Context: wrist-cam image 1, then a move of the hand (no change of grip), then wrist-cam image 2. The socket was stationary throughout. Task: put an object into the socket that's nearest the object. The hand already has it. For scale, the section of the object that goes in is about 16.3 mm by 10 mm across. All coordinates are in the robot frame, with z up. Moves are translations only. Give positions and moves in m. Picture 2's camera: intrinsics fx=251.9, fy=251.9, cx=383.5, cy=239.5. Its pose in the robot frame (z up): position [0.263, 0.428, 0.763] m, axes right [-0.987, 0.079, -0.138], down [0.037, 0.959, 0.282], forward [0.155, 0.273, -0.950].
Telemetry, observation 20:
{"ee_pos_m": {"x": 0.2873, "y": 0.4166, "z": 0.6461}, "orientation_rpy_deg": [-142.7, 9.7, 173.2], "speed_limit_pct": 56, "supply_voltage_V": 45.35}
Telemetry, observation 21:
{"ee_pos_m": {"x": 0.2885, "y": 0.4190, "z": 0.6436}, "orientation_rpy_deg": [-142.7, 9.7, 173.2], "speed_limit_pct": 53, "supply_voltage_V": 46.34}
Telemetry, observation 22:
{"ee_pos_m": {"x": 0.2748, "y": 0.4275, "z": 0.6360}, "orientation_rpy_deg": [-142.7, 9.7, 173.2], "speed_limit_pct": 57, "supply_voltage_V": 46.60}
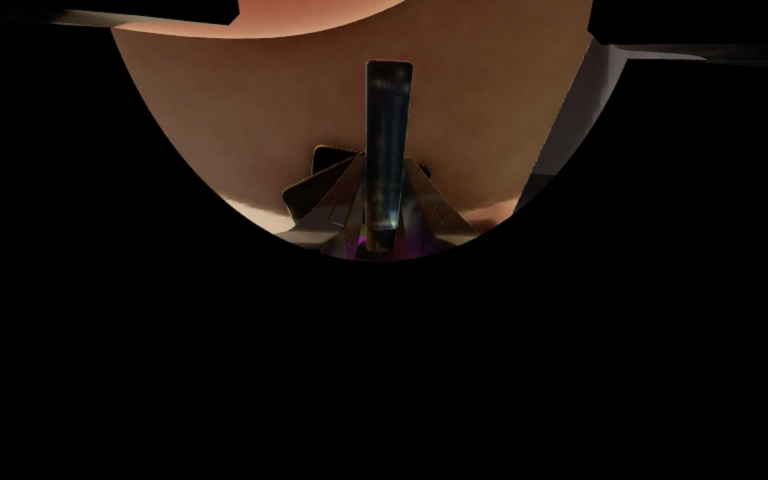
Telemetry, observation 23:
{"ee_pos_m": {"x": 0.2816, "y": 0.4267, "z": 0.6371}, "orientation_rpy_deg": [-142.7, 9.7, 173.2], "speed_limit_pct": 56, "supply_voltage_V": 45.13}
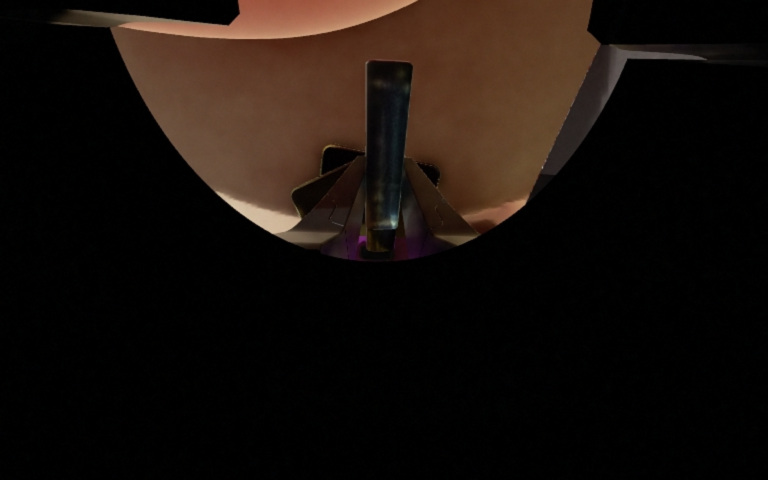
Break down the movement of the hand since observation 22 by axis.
{"x": 0.0068, "y": -0.0008, "z": 0.0011}

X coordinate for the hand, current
0.2816

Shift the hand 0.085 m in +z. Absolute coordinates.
{"x": 0.2816, "y": 0.4267, "z": 0.7221}

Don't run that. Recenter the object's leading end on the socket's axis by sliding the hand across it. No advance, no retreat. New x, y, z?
{"x": 0.2832, "y": 0.4273, "z": 0.6393}
